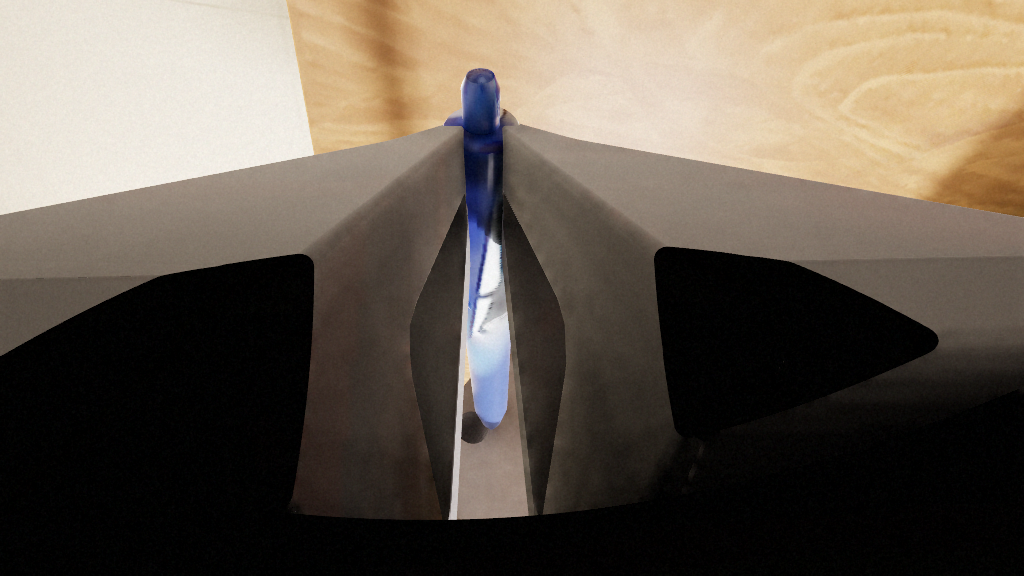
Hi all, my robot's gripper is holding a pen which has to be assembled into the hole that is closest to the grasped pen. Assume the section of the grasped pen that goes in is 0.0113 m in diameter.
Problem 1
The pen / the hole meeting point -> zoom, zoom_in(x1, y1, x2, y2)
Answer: zoom_in(430, 360, 550, 480)
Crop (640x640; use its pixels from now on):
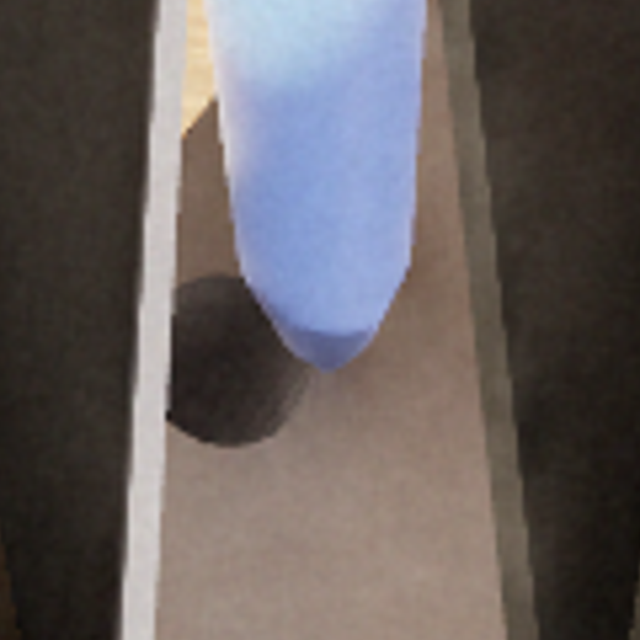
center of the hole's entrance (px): (226, 358)
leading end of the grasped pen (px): (328, 355)
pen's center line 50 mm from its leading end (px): (317, 39)
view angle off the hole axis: 24°
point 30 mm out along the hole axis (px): (331, 181)
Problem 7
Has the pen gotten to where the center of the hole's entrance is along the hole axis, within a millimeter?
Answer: yes
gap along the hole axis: 0.5 mm
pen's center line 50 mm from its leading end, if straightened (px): (546, 30)
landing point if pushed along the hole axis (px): (327, 358)
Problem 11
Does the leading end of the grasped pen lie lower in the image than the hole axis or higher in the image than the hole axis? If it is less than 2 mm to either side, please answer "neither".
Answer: neither
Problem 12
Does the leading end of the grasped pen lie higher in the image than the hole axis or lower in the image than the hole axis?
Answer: higher
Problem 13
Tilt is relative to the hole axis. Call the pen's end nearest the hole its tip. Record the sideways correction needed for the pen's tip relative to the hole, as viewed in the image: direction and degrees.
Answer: Left, 15°
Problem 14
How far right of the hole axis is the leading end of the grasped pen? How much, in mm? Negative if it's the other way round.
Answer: 7.2
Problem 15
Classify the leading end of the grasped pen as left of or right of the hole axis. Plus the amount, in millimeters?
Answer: right, 7.2 mm
